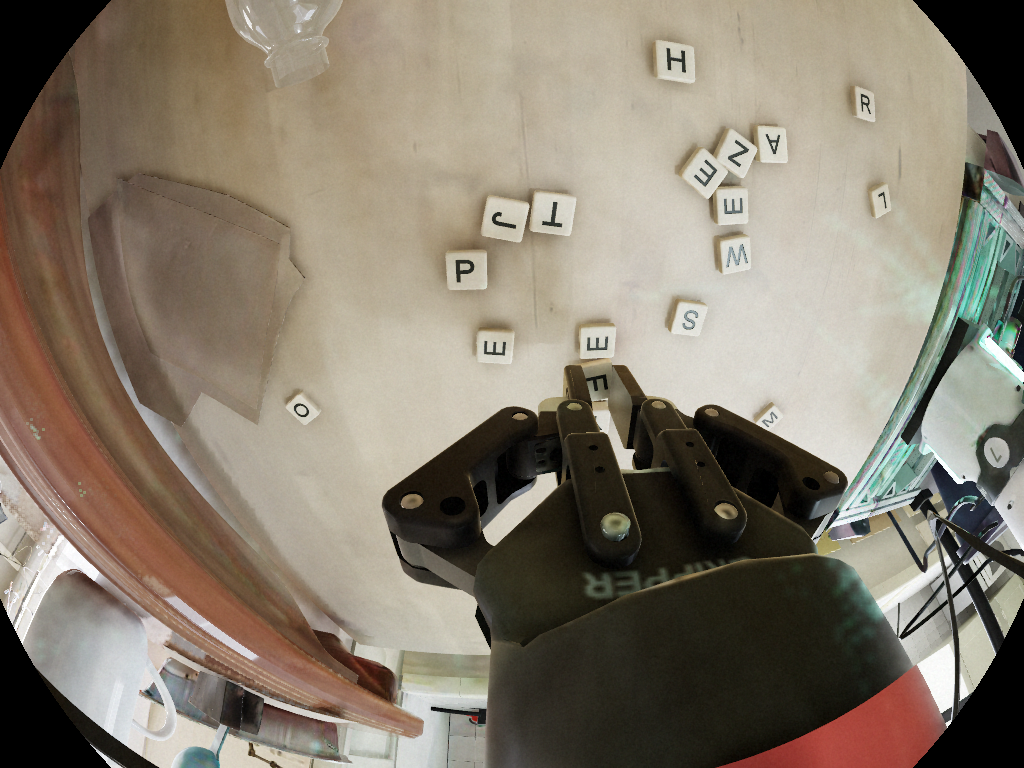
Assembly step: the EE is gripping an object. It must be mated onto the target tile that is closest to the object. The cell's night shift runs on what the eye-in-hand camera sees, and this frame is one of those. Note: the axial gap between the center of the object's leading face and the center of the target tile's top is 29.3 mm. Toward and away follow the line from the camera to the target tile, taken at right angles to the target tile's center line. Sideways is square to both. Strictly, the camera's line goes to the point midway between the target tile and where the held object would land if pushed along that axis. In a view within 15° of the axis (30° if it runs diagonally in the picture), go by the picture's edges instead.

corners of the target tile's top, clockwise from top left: (580, 327), (616, 325), (614, 358), (579, 359)

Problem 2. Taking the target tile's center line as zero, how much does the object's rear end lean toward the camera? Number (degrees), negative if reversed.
3.8
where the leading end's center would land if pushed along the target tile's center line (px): (582, 348)

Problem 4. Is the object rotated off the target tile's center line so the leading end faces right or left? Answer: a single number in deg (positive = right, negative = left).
0.6
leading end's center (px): (592, 379)

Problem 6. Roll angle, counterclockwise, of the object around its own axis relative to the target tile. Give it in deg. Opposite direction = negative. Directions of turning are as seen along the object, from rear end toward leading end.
11.2
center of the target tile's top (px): (597, 343)
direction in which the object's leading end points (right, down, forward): [0.03, -0.51, 0.86]

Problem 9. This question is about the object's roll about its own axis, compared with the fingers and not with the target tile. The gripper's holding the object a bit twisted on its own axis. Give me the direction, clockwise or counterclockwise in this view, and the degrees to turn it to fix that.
Clockwise, 13.7°
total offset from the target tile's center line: 0.8 cm
